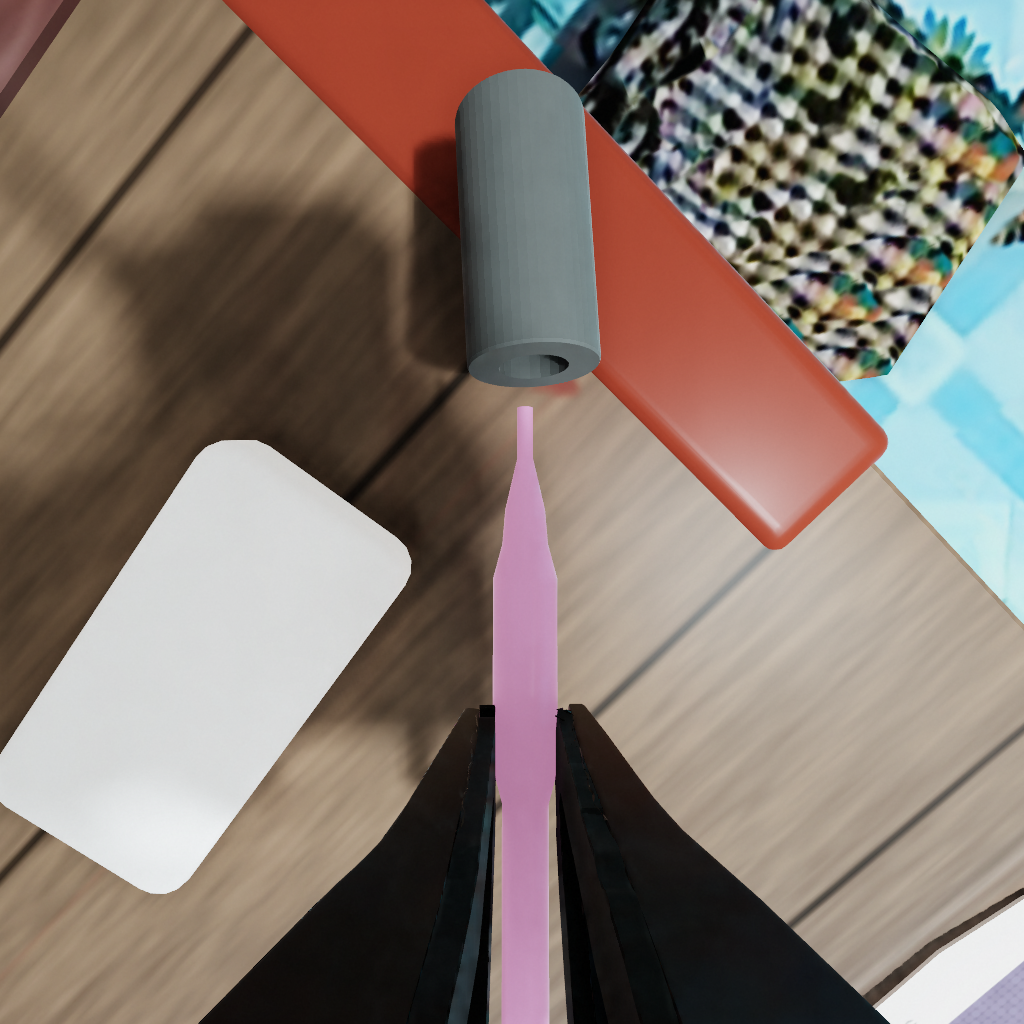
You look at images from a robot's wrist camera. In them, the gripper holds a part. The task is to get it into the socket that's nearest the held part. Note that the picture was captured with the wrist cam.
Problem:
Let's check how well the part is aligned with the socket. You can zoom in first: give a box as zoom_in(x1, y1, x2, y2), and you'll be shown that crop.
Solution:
zoom_in(360, 300, 720, 660)
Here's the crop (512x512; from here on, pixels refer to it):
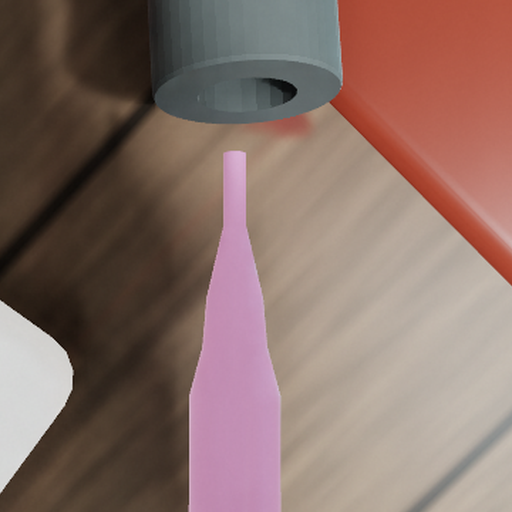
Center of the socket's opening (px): (247, 95)
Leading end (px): (234, 153)
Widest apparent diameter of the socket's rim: 99 px
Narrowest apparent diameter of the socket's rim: 33 px
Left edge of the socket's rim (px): (197, 99)
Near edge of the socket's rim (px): (246, 77)
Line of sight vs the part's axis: 76.0°
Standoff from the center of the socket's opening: 8.9 mm
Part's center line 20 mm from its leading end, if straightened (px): (244, 313)
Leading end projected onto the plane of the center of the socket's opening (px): (230, 84)
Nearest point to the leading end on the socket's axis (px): (251, 162)

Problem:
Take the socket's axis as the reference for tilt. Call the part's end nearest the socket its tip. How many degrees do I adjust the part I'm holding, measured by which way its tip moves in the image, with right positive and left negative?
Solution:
-3.2°

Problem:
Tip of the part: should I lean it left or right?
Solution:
Left.

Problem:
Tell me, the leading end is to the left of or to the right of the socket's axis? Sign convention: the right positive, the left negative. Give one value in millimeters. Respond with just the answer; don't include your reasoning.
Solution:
-2.0

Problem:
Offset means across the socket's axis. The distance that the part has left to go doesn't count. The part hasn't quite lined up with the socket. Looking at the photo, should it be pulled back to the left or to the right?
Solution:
It should be pulled back to the right.

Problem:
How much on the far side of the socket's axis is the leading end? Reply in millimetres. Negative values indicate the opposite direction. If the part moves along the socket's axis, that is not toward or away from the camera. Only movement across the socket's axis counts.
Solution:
-4.8
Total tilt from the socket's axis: 3.3°
